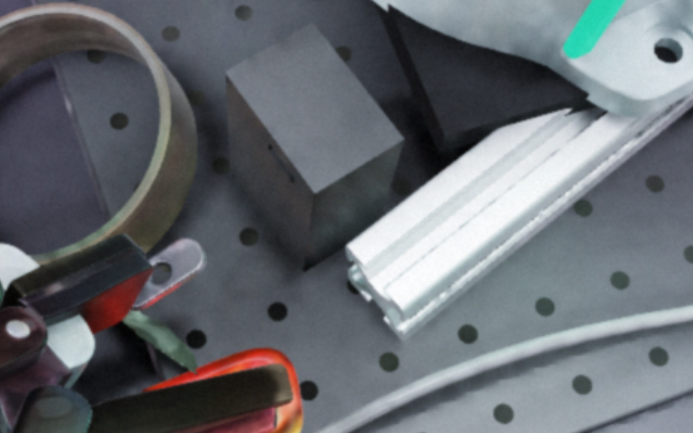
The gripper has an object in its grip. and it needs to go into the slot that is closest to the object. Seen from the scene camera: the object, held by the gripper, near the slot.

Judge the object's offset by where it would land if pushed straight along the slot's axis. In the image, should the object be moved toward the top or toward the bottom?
Top
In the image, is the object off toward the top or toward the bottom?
Bottom
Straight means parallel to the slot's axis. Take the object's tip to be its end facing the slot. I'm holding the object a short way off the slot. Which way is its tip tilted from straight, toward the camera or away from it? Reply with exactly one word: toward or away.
toward
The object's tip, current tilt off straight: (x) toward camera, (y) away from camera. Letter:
x
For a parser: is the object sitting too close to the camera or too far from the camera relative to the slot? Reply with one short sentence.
It is too close to the camera.
